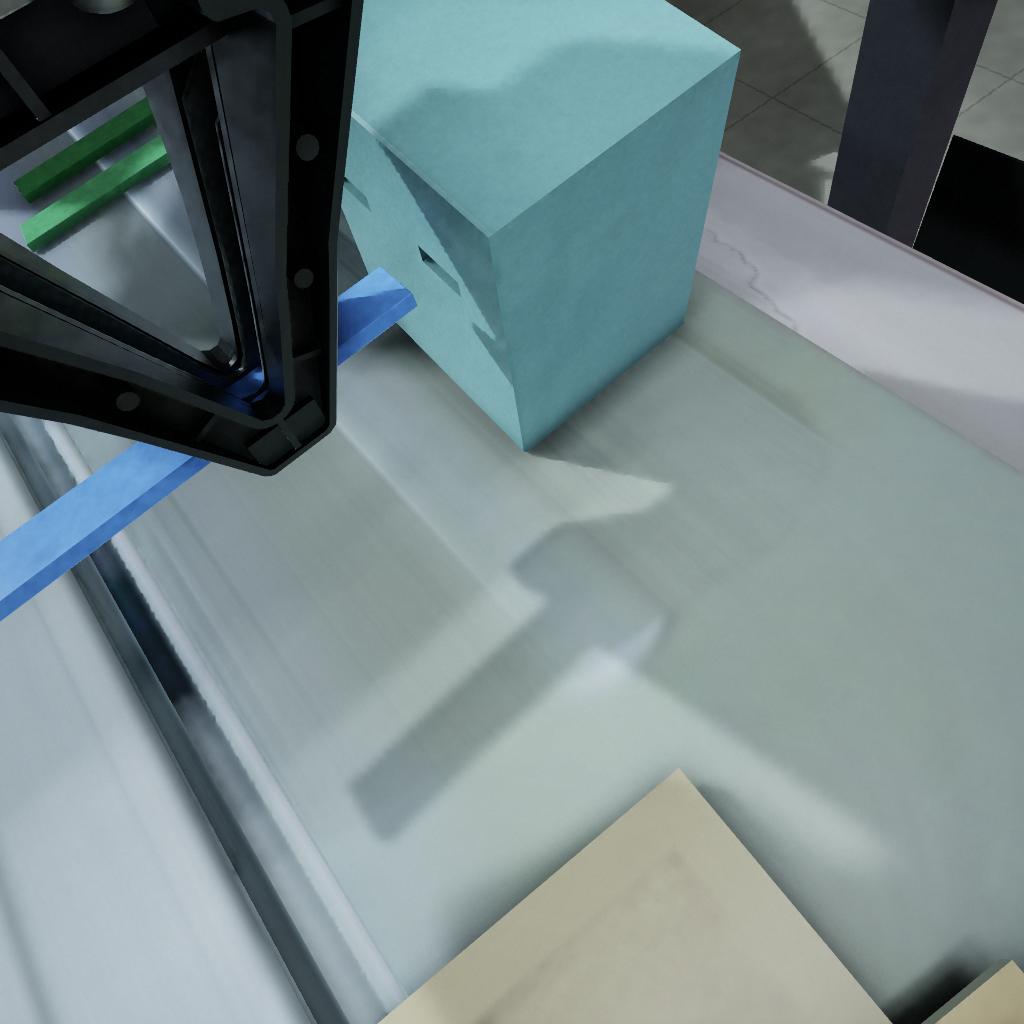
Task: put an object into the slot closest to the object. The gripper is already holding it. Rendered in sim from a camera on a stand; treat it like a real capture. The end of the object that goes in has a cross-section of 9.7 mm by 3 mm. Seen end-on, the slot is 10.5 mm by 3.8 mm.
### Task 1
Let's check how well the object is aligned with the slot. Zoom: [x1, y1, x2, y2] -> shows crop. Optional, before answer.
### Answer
[340, 210, 500, 370]
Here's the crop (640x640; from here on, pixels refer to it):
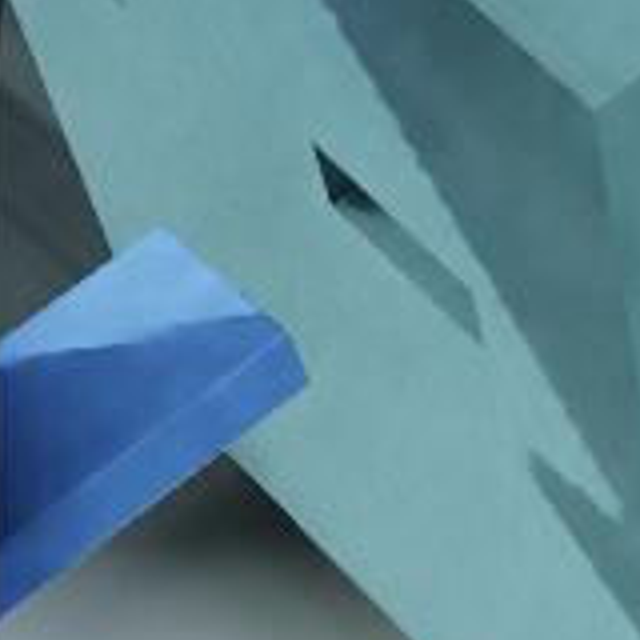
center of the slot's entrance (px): [399, 246]
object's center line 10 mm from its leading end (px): [38, 447]
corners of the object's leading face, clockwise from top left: [161, 221], [292, 328], [316, 384], [186, 277]
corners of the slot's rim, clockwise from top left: [311, 140], [472, 291], [486, 352], [330, 203]
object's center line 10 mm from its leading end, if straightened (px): [38, 449]
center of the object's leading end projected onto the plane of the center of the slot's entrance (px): [377, 199]
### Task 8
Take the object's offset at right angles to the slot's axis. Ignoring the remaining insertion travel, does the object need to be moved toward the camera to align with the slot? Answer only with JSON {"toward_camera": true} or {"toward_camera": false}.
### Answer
{"toward_camera": false}
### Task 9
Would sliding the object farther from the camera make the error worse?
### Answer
No
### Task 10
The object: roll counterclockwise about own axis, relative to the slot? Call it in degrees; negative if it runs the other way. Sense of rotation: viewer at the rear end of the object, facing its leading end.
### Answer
+11
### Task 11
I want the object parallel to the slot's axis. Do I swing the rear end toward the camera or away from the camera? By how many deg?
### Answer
away, 1 degree
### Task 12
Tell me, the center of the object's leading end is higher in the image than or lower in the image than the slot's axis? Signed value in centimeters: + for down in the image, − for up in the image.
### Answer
-0.20
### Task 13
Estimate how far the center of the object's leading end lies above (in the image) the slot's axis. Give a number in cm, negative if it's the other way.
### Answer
+0.20
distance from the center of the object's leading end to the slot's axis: 0.23 cm
